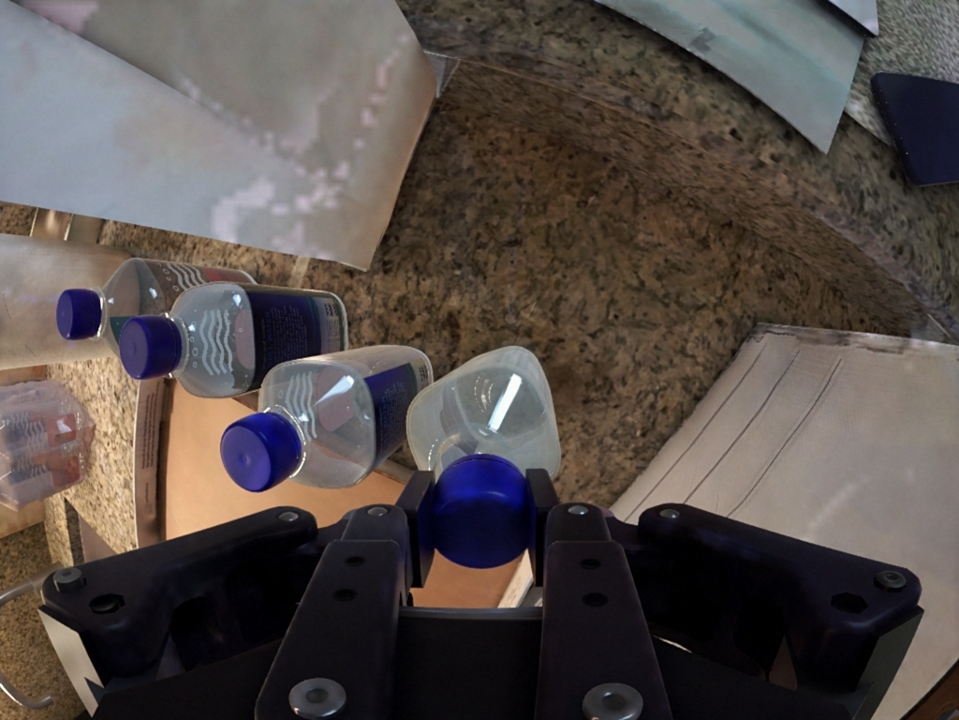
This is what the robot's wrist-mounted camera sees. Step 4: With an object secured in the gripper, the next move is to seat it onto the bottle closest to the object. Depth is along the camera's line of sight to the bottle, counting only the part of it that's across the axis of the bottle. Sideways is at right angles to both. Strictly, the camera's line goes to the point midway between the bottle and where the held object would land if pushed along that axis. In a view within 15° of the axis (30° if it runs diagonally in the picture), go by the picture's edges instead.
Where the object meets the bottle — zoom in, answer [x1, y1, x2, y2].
[370, 400, 580, 610]
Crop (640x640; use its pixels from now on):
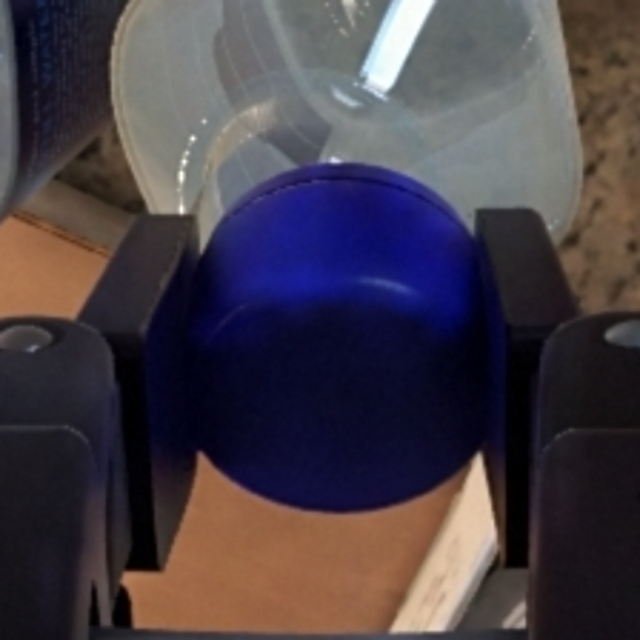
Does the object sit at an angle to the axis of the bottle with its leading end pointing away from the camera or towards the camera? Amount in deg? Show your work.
Leading end at (341, 275)
20 mm back along its center line: (338, 401)
If it were straight, that would be at (311, 363)
The difference has a component of 28.8 px away from the camera
At about 9.59 px/mm, that's 28.8 / 9.59 = 3.0 mm
Its back end leans asin(3.0 / 20) = 9° that way, so its leading end points towards the camera
Final answer: 9 deg towards
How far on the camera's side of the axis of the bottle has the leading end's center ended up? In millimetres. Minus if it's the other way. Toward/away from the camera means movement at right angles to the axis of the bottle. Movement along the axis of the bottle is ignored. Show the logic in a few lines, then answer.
Leading end at (341, 275), bottle at (282, 259)
Gap along the axis ≈ 5.1 mm
Pushed straight on, it lands at (348, 256)
Its miss has a component of 25.9 px towards the camera
Scale that way ≈ 8.4 px/mm
Offset = 25.9 / 8.4 = 3.1 mm
Final answer: 3.1
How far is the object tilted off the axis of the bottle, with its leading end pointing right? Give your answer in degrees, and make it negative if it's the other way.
-10
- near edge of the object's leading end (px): (391, 164)
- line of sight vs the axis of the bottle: 25 deg
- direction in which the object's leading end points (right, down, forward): [0.02, -0.30, 0.95]
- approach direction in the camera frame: [0.14, -0.10, 0.99]
